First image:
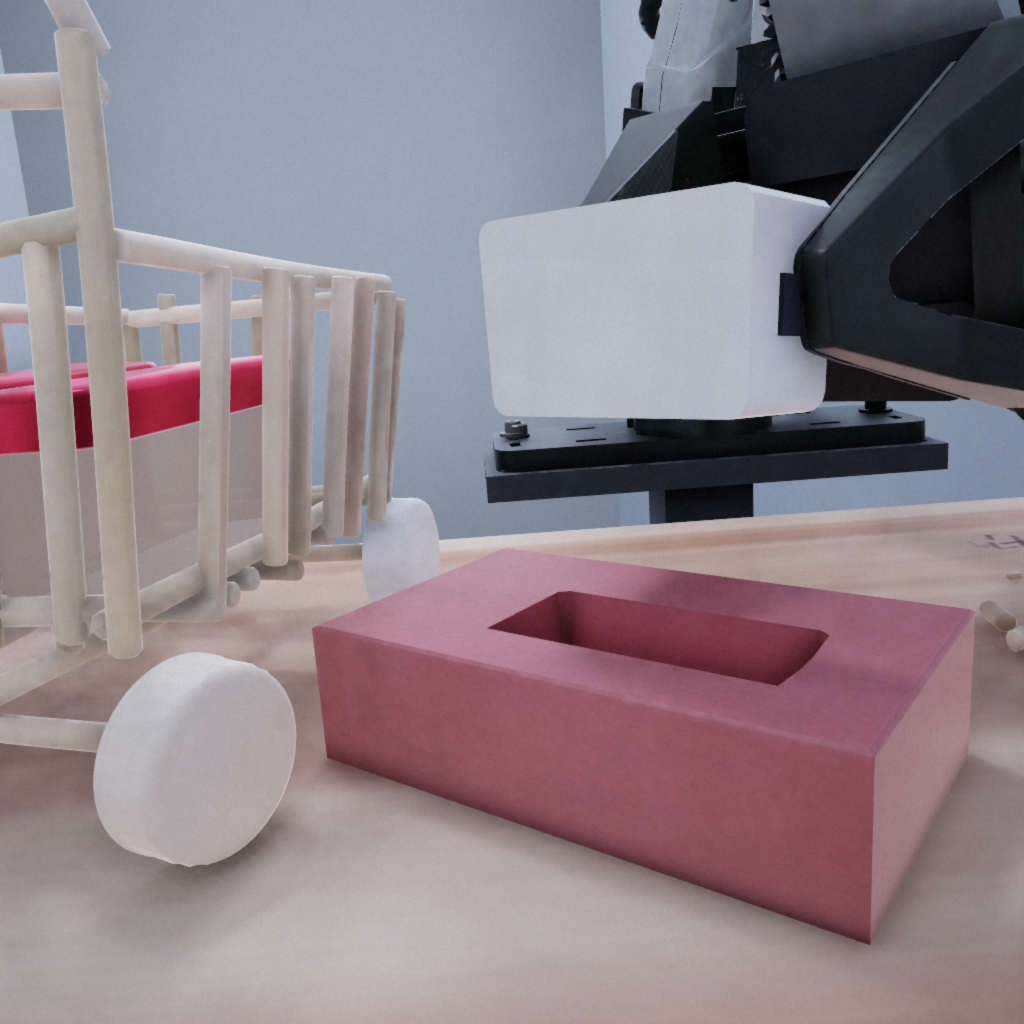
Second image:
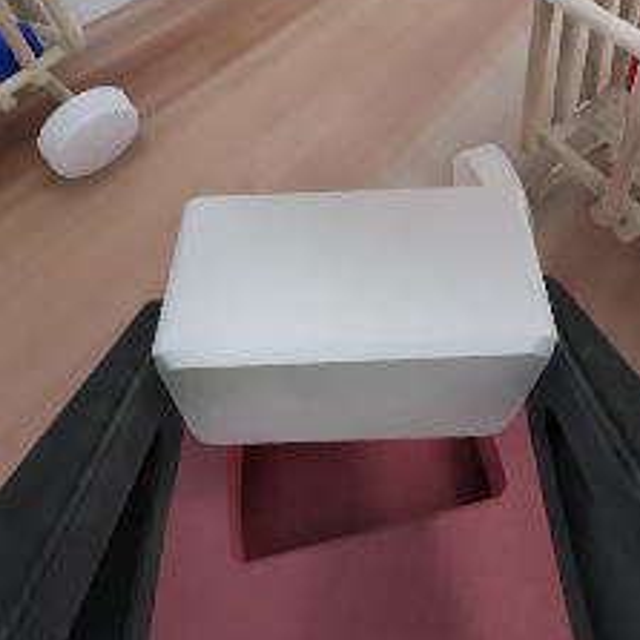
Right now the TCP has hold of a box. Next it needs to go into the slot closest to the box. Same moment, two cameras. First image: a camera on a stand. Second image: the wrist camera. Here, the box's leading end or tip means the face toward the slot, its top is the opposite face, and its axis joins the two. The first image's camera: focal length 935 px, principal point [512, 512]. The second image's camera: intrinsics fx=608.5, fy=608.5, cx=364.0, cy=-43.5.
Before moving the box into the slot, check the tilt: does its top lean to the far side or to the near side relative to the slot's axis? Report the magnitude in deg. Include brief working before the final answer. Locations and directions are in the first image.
Leading end at [647, 417]
30 mm back along its center line: [650, 220]
If it were straight, that would be at [641, 219]
The difference has a component of 0.9 px to the far side
At about 0.47 px/mm, that's 0.9 / 0.47 = 1.9 mm
Its top leans asin(1.9 / 30) = 4° that way, so its leading end points to the near side
Answer: Far side, 4 degrees
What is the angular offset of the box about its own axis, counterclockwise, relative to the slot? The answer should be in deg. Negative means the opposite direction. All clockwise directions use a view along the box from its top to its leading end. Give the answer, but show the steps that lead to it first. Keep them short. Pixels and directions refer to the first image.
Across its leading end, its midline runs from [541, 412] to [779, 423]
Matched to the slot, that would run from [527, 413] to [791, 422]
So it's rolled about 9° clockwise
Answer: -9
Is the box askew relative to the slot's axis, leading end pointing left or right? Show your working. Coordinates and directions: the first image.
Leading end at [647, 417]
30 mm back along its center line: [650, 220]
If it were straight, that would be at [641, 219]
The difference has a component of 8.8 px right
At about 6.66 px/mm, that's 8.8 / 6.66 = 1.3 mm
Its top leans asin(1.3 / 30) = 2° that way, so its leading end points left
Answer: Left
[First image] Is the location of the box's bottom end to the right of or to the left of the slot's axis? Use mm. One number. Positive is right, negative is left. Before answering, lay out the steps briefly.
Leading end at [647, 417], slot at [655, 630]
Gap along the axis ≈ 35.6 mm
Pushed straight in, it lands at [654, 630]
Its miss has a component of 0.9 px left
Scale that way ≈ 6.07 px/mm
Offset = 0.9 / 6.07 = 0.1 mm
Answer: -0.1
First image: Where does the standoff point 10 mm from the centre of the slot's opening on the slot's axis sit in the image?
[653, 573]
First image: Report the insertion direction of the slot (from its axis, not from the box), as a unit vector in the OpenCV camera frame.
[0.06, 0.97, 0.22]
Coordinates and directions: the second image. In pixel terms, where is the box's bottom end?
[355, 361]
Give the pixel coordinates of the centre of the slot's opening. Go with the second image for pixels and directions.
[361, 451]
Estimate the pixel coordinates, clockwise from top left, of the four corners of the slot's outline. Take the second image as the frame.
[227, 413], [469, 358], [511, 493], [226, 567]
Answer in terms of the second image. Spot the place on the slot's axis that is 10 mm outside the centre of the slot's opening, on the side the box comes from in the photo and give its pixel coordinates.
[359, 428]
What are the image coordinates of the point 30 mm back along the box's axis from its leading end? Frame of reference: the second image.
[347, 270]
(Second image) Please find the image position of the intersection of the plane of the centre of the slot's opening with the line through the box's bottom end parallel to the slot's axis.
[362, 451]
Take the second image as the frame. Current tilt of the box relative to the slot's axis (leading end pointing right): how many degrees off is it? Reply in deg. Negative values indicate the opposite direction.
0
